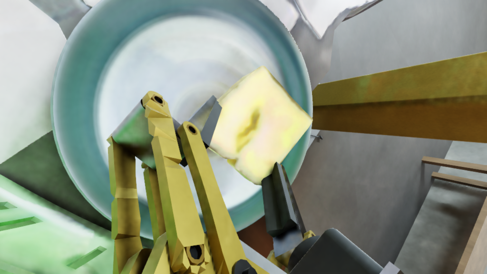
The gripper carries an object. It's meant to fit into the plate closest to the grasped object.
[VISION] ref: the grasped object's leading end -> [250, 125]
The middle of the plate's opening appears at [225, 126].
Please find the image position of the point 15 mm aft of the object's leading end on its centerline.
[257, 126]
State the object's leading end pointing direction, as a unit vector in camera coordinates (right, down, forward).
[-0.38, -0.10, 0.92]
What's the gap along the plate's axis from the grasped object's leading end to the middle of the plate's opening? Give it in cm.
Can't tell exactly from this far: roughly 1.60 to 3.80 cm. A closer look would settle it.
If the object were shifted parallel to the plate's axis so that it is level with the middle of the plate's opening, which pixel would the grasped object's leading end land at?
[240, 124]
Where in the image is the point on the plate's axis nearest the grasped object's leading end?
[233, 128]
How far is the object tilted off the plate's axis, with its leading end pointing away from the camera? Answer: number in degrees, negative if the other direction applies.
2
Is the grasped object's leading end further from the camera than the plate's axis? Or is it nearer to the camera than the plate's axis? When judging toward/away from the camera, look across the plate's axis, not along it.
Further
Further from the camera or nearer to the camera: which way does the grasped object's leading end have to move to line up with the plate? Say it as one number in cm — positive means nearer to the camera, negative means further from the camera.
1.76
